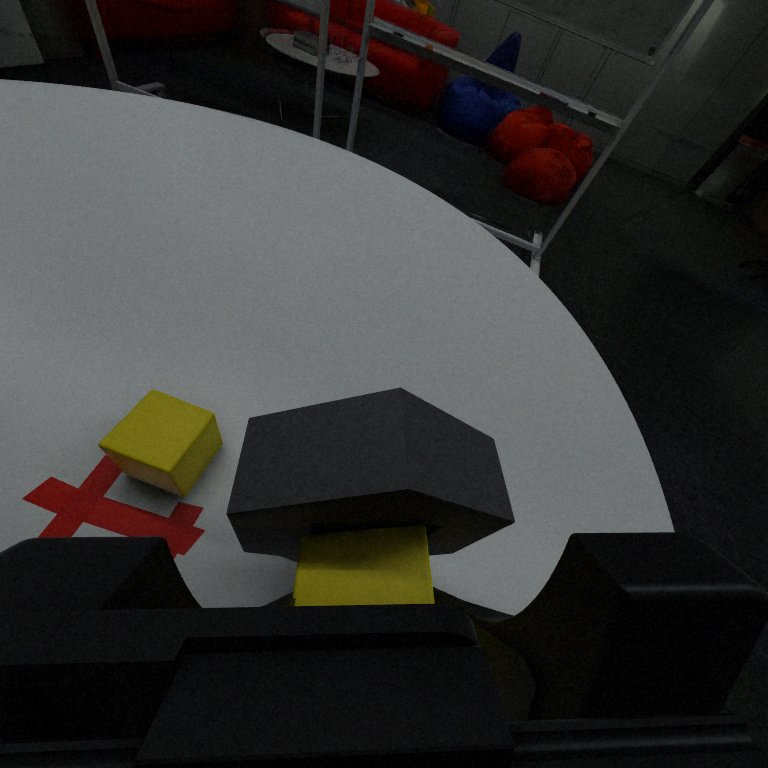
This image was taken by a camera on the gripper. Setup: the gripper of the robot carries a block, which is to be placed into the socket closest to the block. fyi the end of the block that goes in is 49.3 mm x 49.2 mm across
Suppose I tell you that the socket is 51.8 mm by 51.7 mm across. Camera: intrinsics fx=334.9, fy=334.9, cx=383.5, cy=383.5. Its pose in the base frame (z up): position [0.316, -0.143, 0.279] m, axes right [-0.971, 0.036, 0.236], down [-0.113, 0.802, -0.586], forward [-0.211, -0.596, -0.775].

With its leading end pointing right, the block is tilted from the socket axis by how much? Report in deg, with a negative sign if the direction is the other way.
0

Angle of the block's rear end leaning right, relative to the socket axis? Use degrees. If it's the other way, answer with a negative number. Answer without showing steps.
0

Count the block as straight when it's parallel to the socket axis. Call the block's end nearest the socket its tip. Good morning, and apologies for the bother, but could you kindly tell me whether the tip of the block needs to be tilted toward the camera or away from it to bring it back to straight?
Toward

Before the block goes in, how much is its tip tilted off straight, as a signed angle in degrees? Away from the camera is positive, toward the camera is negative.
+8°

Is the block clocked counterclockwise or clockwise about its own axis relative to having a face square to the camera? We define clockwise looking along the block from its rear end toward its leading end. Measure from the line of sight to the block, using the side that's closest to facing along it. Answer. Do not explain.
counterclockwise

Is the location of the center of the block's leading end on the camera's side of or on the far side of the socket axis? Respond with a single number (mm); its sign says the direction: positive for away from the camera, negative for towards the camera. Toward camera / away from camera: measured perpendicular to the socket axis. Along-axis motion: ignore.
0.6

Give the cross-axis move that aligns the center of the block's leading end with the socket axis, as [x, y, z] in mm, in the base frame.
[1.0, 0.0, 0.4]

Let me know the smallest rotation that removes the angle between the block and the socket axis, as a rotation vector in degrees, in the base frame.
[-8, 0, 2]

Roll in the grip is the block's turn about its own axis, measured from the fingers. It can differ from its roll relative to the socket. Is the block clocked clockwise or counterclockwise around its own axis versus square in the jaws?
counterclockwise

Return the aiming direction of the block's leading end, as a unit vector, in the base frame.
[-0.03, -0.99, -0.14]

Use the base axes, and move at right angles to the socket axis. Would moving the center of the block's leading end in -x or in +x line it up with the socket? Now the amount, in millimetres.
+x, 1.0 mm

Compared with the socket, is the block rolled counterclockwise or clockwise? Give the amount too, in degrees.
counterclockwise, 18°

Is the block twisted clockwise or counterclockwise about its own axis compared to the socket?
counterclockwise
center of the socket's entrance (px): (367,539)
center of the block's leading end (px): (369,549)
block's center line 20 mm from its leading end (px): (369,602)
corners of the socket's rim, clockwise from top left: (312,522), (442,525), (406,551), (305,550)
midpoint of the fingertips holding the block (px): (363,596)
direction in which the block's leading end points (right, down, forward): [-0.04, -0.71, 0.70]
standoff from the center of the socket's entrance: 4.1 mm
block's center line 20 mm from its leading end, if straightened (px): (369,603)
